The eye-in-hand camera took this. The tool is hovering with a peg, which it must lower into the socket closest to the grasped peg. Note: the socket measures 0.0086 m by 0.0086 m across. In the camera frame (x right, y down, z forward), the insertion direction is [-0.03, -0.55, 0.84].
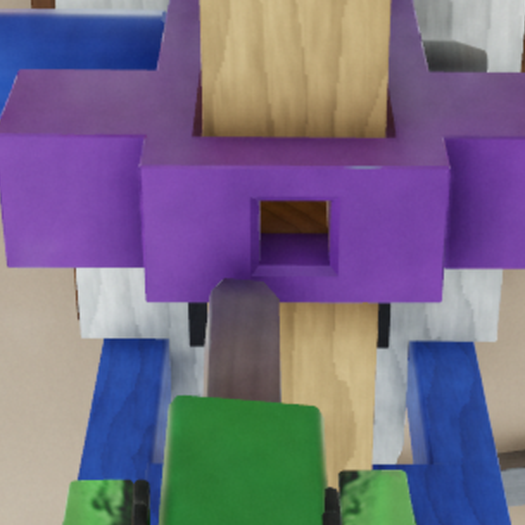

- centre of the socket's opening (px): (294, 236)

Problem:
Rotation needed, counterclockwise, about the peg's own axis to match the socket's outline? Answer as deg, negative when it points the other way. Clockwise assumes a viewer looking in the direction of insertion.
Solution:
7

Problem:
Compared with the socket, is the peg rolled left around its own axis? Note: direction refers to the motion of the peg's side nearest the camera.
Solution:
no
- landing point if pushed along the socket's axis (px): (242, 289)

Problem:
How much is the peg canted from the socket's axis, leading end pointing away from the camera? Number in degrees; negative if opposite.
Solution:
-7

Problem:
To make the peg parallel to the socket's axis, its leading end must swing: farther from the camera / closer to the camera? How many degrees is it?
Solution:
farther, 7°
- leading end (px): (241, 296)
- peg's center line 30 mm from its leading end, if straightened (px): (235, 435)

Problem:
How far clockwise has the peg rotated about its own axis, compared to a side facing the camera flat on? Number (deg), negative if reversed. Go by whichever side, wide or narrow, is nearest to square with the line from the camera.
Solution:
5

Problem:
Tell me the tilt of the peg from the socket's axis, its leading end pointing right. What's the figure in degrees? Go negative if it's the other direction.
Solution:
-1

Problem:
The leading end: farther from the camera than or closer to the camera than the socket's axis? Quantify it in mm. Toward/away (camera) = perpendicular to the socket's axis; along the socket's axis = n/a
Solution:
farther, 7.1 mm

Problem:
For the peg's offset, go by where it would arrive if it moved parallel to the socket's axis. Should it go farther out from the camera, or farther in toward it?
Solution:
Farther in toward the camera, 7.1 mm.
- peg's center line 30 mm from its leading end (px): (240, 462)
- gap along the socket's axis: 1.7 mm
